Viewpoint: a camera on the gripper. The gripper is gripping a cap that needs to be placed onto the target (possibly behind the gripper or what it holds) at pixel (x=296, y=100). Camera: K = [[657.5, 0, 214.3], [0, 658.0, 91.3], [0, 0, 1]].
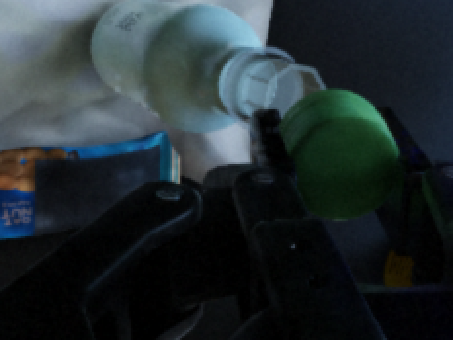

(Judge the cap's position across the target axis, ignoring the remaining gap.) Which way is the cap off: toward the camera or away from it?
Toward the camera, 2.9 mm.

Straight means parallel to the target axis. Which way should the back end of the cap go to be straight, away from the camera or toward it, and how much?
Away from the camera, 17.1 degrees.

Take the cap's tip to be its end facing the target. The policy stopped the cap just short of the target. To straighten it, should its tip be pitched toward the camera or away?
Its tip should be pitched toward the camera.

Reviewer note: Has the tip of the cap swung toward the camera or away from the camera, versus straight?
The tip has swung 17.1° away from the camera.

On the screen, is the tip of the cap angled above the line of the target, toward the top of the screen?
Yes

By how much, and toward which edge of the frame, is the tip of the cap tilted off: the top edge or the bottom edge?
16.7° toward the top edge

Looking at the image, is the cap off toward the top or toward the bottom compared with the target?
It's off toward the bottom of the image.

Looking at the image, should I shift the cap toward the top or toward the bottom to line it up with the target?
Shift it toward the top of the image.
